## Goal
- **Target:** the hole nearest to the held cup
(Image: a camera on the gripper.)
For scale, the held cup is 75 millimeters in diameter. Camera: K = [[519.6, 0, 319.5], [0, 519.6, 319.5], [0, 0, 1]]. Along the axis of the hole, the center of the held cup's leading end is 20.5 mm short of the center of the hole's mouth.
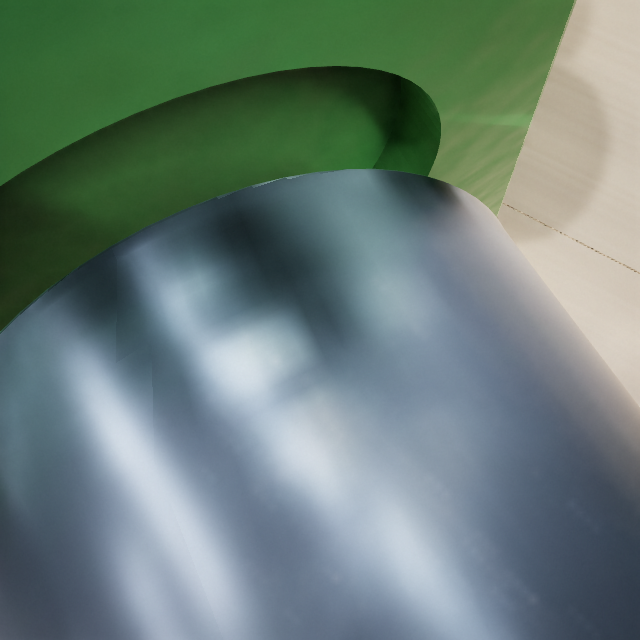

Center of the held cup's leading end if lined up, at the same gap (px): (276, 412)

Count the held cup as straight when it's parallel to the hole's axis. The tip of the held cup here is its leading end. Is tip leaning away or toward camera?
away
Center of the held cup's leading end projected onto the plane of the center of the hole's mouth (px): (206, 287)
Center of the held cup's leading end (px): (274, 414)
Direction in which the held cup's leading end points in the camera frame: [-0.44, -0.69, 0.57]
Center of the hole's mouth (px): (206, 285)
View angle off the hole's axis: 70°
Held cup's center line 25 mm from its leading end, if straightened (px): (369, 588)

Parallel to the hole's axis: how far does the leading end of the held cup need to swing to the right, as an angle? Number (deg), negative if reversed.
-2

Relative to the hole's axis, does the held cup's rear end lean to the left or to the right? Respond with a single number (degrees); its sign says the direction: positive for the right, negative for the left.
-2
